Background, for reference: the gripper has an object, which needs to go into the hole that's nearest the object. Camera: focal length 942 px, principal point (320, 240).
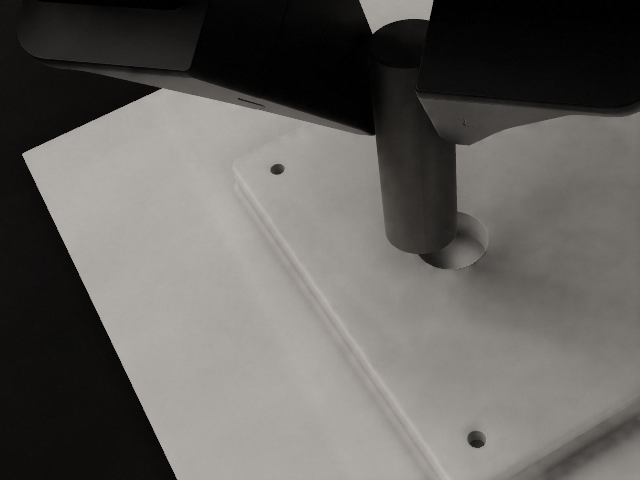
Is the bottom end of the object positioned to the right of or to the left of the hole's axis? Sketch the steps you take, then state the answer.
Leading end at (421, 229), hole at (450, 239)
Gap along the axis ≈ 13.2 mm
Pushed straight in, it lands at (424, 264)
Its miss has a component of 28.0 px to the left
Scale that way ≈ 4.3 px/mm
Offset = 28.0 / 4.3 = 6.5 mm
=> left

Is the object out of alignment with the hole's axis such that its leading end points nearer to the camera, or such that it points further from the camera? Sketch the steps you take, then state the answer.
If it were straight, the object would be seen about 39° from end-on
It's seen about 45° from end-on
Its back end leans 45 - 39 = 6° further from the camera, so its leading end points nearer to the camera
=> nearer

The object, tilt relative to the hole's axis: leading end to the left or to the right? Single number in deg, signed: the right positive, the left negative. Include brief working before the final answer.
Leading end at (421, 229)
30 mm back along its center line: (414, 122)
If it were straight, that would be at (412, 135)
The difference has a component of 2.6 px to the right
At about 5.08 px/mm, that's 2.6 / 5.08 = 0.5 mm
Its back end leans asin(0.5 / 30) = 1° that way, so its leading end points to the left
=> -1

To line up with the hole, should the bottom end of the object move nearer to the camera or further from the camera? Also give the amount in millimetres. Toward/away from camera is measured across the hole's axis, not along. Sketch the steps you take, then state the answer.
Leading end at (421, 229), hole at (450, 239)
Gap along the axis ≈ 13.2 mm
Pushed straight in, it lands at (424, 264)
Its miss has a component of 23.6 px nearer to the camera
Scale that way ≈ 3.4 px/mm
Offset = 23.6 / 3.4 = 6.9 mm
=> 6.9 mm further
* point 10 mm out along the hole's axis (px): (449, 212)
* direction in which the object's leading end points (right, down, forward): [0.12, 0.70, 0.70]
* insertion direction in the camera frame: [0.14, 0.61, 0.78]
